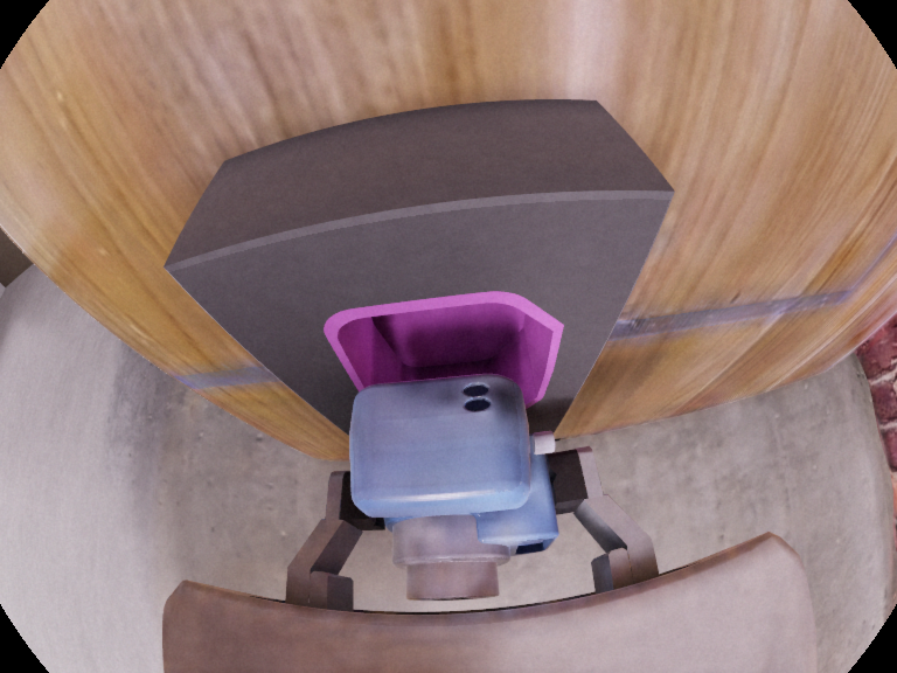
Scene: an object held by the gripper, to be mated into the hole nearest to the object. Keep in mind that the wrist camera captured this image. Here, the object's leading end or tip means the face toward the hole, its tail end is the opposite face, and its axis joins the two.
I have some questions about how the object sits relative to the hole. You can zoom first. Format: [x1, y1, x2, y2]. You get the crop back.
[130, 113, 690, 673]
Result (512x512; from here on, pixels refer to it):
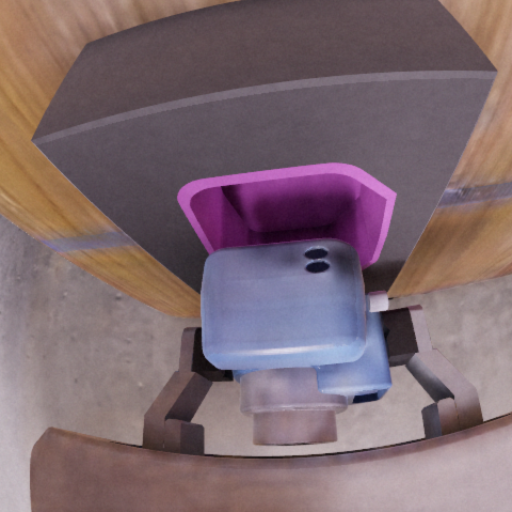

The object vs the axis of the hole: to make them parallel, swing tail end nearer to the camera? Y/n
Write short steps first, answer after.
If it were straight, the object would be seen about 76° from end-on
It's seen about 64° from end-on
Its tail end leans 76 - 64 = 12° nearer to the camera, so its leading end points further from the camera
Answer: no

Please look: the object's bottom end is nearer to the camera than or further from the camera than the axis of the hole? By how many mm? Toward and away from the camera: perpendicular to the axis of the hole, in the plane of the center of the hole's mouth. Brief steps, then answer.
Leading end at [301, 304], hole at [297, 250]
Gap along the axis ≈ 15.1 mm
Pushed straight in, it lands at [297, 266]
Its miss has a component of 16.0 px further from the camera
Scale that way ≈ 1.0 px/mm
Offset = 16.0 / 1.0 = 16.0 mm
Answer: further, 16.0 mm

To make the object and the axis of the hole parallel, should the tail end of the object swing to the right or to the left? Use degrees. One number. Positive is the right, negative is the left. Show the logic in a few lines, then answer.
Leading end at [301, 304]
50 mm back along its center line: [309, 441]
If it were straight, that would be at [312, 439]
The difference has a component of 3.2 px to the left
At about 3.09 px/mm, that's 3.2 / 3.09 = 1.0 mm
Its tail end leans asin(1.0 / 50) = 1° that way, so its leading end points to the right
Answer: 1

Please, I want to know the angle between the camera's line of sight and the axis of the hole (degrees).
67 deg

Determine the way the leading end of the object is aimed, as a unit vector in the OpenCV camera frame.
[-0.04, -0.72, 0.69]
